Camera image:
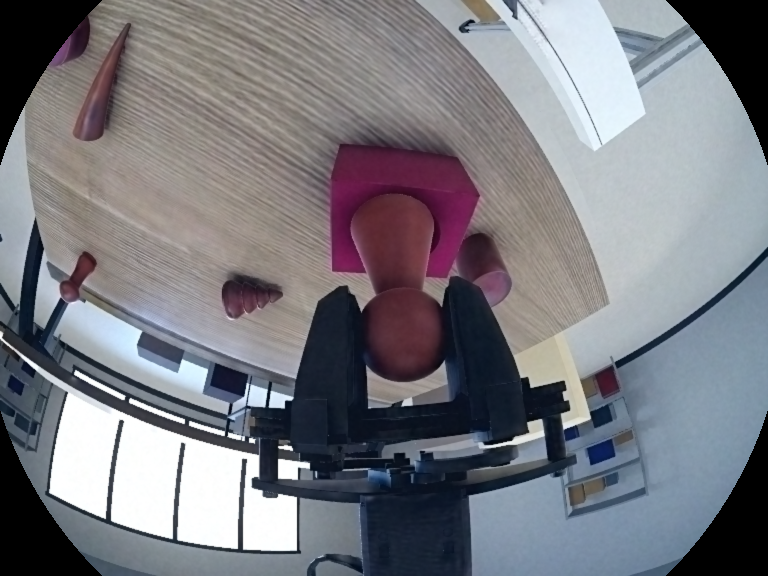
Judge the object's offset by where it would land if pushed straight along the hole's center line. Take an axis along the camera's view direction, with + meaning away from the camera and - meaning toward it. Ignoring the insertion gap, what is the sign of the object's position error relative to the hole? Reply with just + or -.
-
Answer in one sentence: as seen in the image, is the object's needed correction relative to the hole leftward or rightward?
Its needed correction is rightward.
